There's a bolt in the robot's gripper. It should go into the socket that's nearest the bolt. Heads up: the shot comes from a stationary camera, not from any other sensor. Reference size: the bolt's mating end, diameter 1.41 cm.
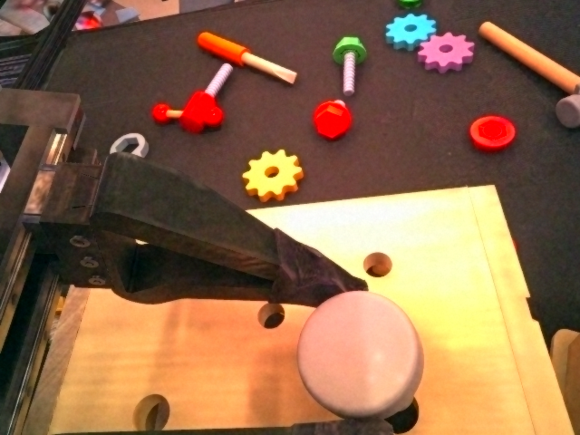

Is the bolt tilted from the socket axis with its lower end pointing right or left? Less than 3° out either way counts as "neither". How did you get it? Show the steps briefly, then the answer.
Lower end at x=395, y=391
50 mm back along its center line: x=358, y=353
If it were straight, that would be at x=394, y=345
The difference has a component of 36.3 px left
At about 3.7 px/mm, that's 36.3 / 3.7 = 9.8 mm
Its back end leans asin(9.8 / 50) = 11° that way, so its lower end points right
Final answer: Right

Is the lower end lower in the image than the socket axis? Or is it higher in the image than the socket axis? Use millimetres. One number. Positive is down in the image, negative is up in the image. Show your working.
Lower end at x=395, y=391, socket at x=395, y=408
Gap along the axis ≈ 2.2 mm
Pushed straight in, it lands at x=395, y=393
Its miss has a component of 15.9 px up in the image
Scale that way ≈ 2.93 px/mm
Offset = 15.9 / 2.93 = 5.4 mm
Final answer: -5.4

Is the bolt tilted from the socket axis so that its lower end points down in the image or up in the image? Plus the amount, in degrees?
1° up
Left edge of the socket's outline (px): x=372, y=409
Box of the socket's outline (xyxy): [372, 385, 418, 433]
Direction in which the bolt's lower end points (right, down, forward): [0.38, 0.51, 0.77]
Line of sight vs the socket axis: 12°
